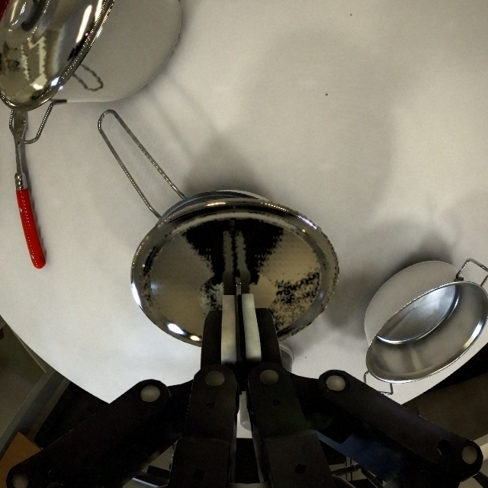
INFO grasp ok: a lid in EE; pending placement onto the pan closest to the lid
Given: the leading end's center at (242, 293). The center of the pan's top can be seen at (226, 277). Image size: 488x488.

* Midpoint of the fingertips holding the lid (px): (237, 308)
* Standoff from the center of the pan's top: 21.8 mm
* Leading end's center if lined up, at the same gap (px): (217, 301)
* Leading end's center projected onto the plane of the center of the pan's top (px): (249, 269)

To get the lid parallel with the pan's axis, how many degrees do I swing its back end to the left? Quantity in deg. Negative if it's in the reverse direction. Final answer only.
15

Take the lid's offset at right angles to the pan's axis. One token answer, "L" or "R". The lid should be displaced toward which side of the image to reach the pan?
L

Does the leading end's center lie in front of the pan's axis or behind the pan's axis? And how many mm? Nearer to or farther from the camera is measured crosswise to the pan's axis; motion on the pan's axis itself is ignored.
10.0 mm in front

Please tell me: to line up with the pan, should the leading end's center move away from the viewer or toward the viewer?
Away

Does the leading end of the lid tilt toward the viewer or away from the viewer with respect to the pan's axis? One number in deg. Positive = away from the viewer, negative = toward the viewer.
-5

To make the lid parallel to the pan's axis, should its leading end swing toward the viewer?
No
